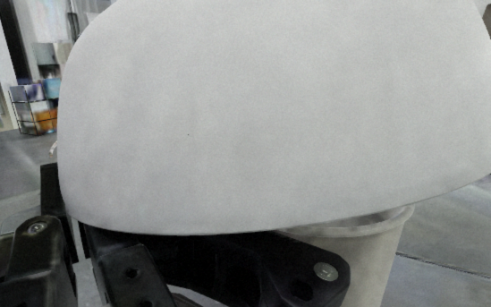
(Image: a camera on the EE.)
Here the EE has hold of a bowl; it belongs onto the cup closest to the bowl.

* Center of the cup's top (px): (312, 186)
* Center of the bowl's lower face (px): (256, 152)
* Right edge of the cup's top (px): (410, 189)
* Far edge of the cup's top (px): (307, 160)
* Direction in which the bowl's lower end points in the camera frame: [0.18, 0.95, 0.25]
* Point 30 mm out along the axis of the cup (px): (315, 130)
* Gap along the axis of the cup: 24 mm
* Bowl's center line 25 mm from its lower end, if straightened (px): (255, 98)
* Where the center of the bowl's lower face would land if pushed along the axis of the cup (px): (256, 198)
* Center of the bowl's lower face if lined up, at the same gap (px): (314, 143)

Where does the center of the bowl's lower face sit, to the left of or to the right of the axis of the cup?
Left

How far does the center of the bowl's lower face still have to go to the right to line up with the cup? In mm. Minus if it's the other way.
+27

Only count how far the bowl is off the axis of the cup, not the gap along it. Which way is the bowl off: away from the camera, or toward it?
toward

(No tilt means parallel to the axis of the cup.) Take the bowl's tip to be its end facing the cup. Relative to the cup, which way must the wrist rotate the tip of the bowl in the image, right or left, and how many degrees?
Left, 7.5 degrees

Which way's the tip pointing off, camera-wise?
Toward the camera.

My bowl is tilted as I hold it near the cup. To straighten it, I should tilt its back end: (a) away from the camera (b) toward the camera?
b
